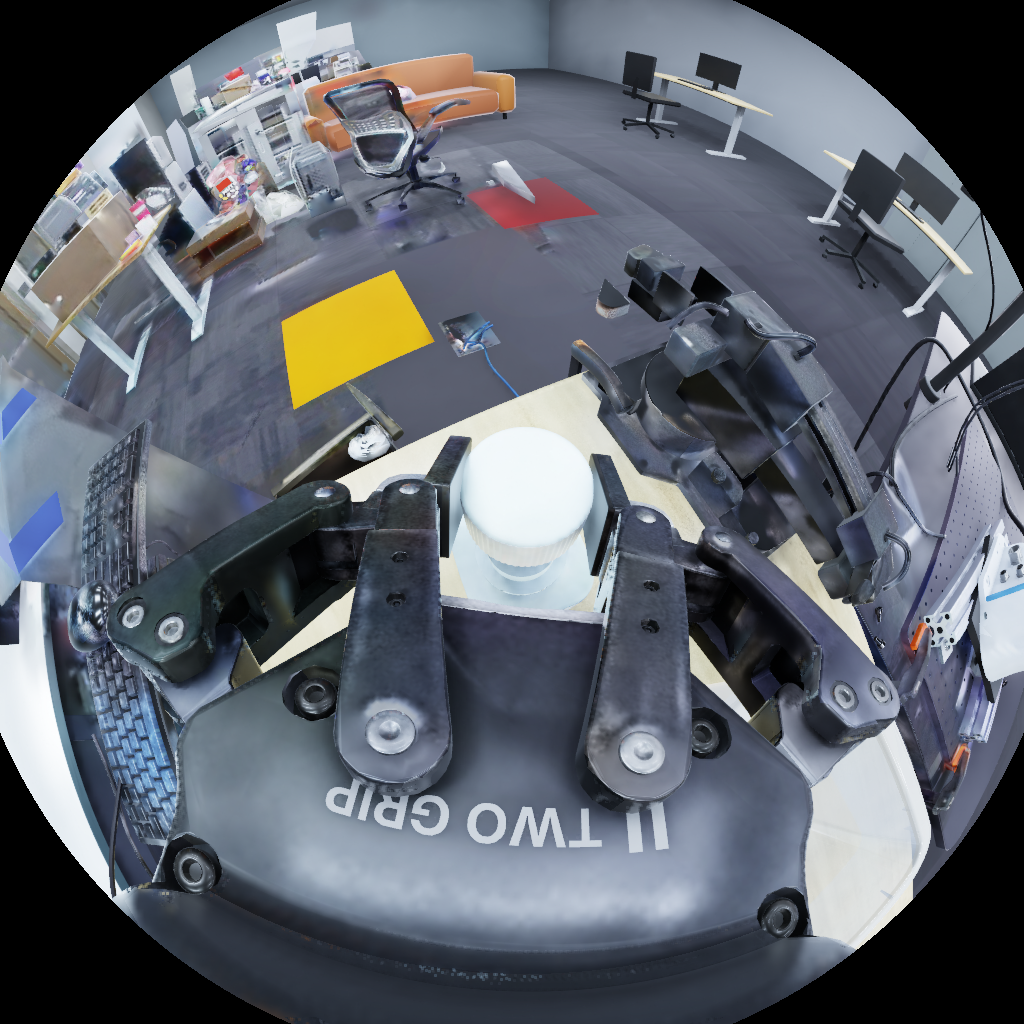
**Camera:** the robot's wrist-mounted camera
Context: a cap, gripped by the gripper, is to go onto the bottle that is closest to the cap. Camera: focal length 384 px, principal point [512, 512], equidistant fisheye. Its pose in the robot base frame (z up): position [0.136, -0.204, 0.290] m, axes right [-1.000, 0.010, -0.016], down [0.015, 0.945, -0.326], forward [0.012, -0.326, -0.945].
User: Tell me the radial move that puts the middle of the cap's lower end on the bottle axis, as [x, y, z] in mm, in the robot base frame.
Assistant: [0.8, 5.8, 0.0]
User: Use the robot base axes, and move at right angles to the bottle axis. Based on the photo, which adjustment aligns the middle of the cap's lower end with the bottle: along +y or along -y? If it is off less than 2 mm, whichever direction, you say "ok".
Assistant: +y
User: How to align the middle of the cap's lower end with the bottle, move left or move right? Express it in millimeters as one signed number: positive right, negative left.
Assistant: -0.5
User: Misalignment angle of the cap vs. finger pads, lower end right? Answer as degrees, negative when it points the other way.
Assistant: 1.8
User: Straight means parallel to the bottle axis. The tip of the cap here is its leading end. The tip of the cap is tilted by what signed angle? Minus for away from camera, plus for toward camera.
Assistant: +3.7°
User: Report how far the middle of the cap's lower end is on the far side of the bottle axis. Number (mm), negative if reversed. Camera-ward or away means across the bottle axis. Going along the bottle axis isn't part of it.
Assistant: 5.8
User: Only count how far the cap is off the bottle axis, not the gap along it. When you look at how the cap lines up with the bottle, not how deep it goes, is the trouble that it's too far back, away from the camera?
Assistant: Yes
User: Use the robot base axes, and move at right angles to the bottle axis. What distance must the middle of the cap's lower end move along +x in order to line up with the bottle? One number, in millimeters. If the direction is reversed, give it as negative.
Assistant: 0.8
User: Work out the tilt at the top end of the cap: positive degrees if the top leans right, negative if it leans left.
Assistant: +1.6°
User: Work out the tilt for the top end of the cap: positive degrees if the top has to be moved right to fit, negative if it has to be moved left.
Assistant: -1.6°
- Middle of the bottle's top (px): [521, 540]
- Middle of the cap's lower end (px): [524, 508]
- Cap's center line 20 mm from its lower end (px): [527, 481]
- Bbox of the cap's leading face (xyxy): [464, 456, 583, 567]
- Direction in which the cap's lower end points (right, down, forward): [-0.02, 0.38, 0.92]
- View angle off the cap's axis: 23.2°
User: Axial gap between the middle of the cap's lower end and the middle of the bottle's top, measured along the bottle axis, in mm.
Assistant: Unclear when looking along the axis: probably 13 to 29 mm. A side view would settle it.
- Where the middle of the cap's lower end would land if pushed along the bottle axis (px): [523, 526]
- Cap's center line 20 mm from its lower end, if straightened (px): [525, 485]
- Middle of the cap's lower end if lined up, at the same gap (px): [522, 525]
